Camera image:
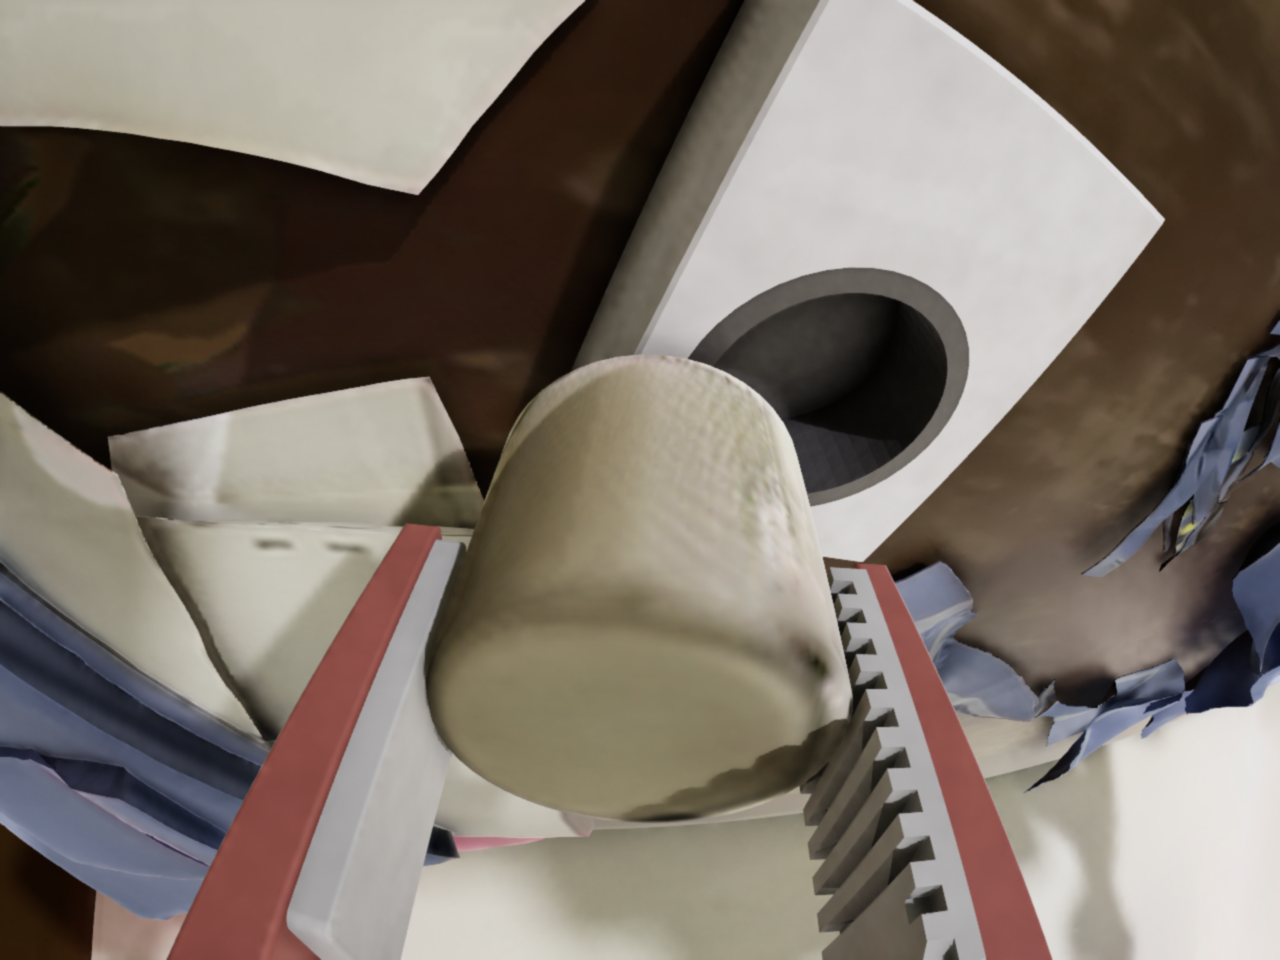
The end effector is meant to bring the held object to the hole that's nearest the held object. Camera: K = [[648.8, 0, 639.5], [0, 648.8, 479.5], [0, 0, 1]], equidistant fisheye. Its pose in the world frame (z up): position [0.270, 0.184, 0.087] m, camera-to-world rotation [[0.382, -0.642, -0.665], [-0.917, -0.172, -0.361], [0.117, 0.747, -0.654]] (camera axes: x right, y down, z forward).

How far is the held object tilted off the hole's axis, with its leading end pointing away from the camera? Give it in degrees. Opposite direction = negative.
14
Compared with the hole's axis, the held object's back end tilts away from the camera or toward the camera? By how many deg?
toward, 14 deg
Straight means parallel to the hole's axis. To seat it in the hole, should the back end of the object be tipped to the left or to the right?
right
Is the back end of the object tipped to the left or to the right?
left
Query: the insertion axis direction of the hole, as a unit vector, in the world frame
[0.00, 0.00, -1.00]
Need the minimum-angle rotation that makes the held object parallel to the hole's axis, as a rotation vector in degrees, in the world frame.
[13, -7, 0]
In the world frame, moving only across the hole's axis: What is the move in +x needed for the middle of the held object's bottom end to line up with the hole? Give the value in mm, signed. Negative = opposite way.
12.3
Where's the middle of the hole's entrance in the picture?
(826, 407)
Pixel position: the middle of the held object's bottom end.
(649, 483)
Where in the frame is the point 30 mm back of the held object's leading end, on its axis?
(639, 676)
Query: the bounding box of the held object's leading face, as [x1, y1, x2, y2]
[504, 348, 796, 585]
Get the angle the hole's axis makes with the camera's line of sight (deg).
48 deg
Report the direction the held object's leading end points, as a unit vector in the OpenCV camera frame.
[0.04, -0.60, 0.80]
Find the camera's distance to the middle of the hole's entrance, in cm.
9.4 cm
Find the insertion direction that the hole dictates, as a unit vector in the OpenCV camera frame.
[-0.12, -0.75, 0.65]
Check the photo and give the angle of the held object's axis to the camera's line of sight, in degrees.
37 deg
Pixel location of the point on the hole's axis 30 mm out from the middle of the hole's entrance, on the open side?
(901, 584)
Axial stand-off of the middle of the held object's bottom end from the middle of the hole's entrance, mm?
9.3 mm
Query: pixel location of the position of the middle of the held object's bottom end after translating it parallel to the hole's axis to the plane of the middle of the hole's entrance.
(641, 432)
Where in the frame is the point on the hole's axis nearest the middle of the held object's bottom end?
(847, 454)
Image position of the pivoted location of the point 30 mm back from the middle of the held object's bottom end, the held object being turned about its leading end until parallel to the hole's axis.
(686, 703)
